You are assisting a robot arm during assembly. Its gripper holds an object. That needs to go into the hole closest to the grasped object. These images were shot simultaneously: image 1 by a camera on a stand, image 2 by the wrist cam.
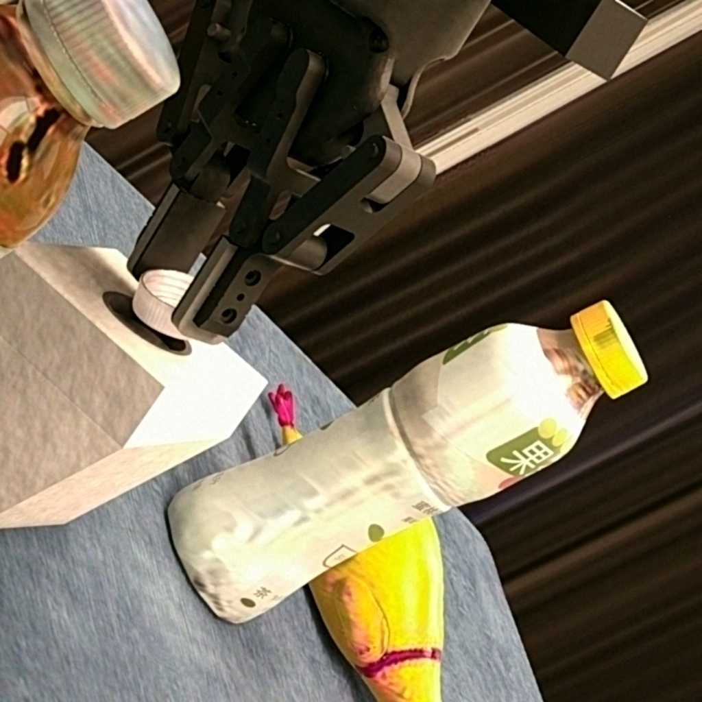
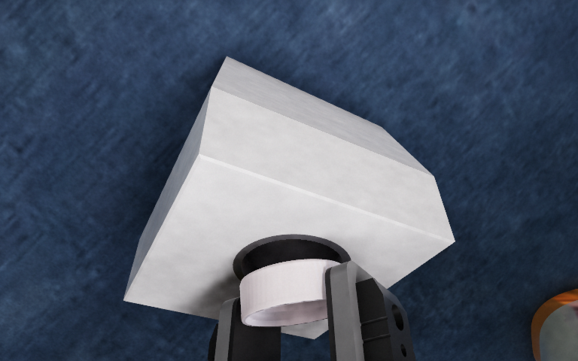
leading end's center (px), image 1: [173, 319]
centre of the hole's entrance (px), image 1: [147, 323]
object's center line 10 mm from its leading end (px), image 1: [182, 295]
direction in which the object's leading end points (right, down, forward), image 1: [-0.36, 0.85, 0.39]
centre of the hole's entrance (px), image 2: [292, 268]
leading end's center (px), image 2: [292, 275]
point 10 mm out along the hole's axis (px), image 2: [292, 296]
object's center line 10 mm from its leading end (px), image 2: [297, 309]
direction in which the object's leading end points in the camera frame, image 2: [-0.14, -0.87, 0.48]
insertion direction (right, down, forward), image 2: [-0.01, -0.74, 0.67]
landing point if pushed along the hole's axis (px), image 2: [292, 256]
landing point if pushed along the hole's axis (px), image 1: [163, 333]
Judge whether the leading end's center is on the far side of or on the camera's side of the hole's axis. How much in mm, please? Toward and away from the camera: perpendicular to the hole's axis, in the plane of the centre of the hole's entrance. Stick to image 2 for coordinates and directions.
camera's side, 7 mm
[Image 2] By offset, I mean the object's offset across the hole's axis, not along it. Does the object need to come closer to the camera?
No.
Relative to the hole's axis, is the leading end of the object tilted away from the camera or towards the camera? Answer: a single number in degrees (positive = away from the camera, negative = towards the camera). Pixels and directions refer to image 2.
-13
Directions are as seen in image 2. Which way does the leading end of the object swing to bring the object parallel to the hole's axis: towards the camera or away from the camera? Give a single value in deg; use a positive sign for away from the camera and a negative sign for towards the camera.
13
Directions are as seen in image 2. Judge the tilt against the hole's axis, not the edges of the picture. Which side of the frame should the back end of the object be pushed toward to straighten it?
Left
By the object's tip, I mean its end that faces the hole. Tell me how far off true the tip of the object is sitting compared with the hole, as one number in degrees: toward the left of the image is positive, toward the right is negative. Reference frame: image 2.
7°
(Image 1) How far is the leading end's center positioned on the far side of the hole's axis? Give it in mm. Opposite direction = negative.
1
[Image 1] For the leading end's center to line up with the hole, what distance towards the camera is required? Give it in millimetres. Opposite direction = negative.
1
